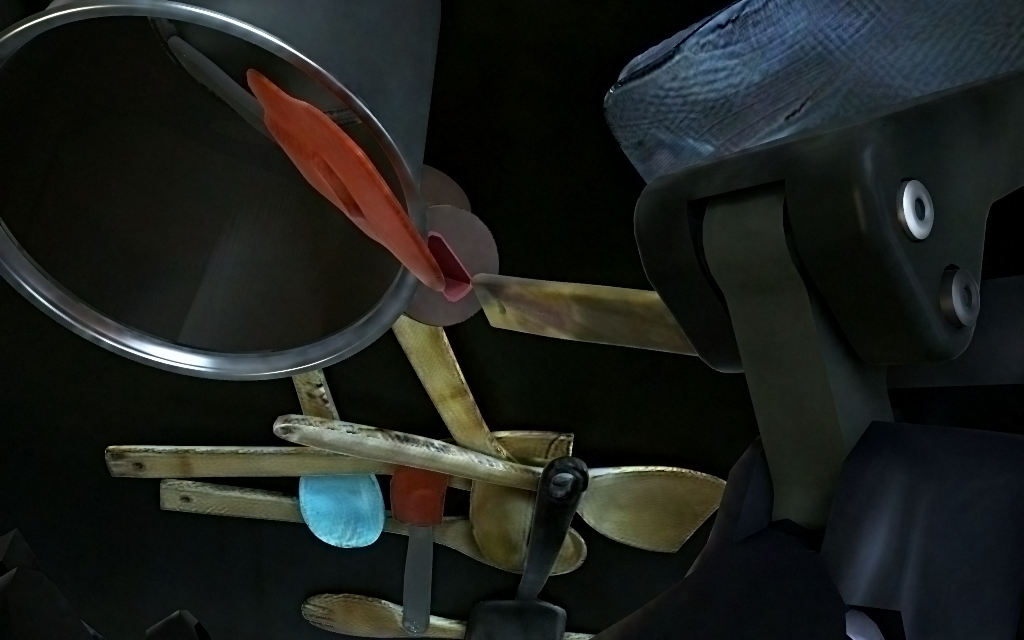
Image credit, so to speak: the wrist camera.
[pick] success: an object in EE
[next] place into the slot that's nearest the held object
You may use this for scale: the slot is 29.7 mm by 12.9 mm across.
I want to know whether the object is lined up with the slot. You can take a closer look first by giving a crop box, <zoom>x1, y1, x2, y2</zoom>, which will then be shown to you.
<zoom>350, 170, 600, 420</zoom>
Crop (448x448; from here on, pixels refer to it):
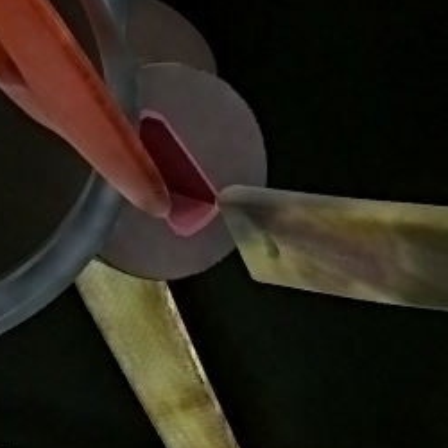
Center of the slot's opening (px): (168, 172)
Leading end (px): (242, 232)
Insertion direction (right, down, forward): [-0.42, -0.15, 0.89]
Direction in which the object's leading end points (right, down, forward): [-0.43, -0.07, 0.90]
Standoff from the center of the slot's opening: 22.4 mm
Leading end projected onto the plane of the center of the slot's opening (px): (206, 221)
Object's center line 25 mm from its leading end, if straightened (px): (287, 247)

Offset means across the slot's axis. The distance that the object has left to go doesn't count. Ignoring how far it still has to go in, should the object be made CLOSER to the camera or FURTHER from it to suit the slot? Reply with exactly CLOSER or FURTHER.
CLOSER

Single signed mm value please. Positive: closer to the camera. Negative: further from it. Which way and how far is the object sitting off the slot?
-13.5

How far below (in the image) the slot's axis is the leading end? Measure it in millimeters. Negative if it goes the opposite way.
8.8

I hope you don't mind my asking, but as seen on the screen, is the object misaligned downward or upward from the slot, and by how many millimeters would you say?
Downward, 8.8 mm

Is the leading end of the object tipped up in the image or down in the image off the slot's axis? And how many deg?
Down, 5°

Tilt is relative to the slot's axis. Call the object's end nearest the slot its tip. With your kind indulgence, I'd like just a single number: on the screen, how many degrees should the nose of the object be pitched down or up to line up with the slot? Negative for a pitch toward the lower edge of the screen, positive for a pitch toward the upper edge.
+5°

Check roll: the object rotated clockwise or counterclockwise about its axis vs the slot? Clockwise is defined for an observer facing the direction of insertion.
Clockwise

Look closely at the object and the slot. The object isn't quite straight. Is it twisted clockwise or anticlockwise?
clockwise
